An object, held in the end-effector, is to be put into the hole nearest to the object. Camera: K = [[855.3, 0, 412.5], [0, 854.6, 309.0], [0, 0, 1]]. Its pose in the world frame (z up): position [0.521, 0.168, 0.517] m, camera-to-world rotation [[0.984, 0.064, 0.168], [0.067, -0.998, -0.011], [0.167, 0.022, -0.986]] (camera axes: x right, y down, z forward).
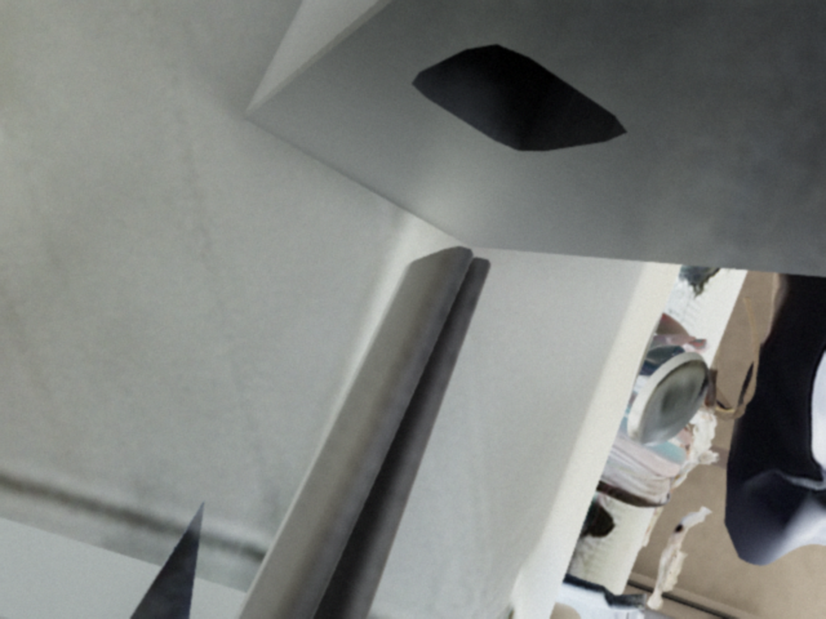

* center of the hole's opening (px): (508, 105)
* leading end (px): (446, 265)
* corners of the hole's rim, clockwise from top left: (400, 81), (495, 34), (644, 135), (518, 155)
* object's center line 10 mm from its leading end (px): (381, 421)
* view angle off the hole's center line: 72 degrees
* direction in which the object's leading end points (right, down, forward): [0.37, -0.88, 0.28]
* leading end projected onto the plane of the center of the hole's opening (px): (502, 151)

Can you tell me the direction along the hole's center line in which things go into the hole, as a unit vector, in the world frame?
[0.39, 0.92, 0.00]

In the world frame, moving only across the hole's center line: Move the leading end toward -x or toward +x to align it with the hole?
-x

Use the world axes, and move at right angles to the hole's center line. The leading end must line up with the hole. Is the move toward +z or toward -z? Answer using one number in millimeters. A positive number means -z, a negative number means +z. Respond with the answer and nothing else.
-8.0

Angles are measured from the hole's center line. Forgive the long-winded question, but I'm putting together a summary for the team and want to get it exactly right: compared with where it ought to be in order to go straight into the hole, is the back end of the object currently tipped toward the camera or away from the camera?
Toward

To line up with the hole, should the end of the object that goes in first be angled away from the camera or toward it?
toward

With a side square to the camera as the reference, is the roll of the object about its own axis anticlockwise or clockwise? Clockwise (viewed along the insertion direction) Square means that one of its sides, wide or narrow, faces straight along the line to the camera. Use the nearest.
clockwise

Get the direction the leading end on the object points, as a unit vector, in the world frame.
[0.36, 0.90, -0.23]

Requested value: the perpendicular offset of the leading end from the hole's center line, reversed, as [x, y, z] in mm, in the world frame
[-2.0, 0.8, 8.0]

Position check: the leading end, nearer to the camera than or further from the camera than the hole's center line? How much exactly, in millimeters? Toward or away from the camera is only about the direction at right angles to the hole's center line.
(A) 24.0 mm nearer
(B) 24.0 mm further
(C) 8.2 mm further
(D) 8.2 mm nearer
C

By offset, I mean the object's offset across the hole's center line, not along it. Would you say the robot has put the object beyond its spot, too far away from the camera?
Yes

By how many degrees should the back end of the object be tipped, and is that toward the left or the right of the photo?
4°, toward the left.
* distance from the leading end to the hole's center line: 8.3 mm
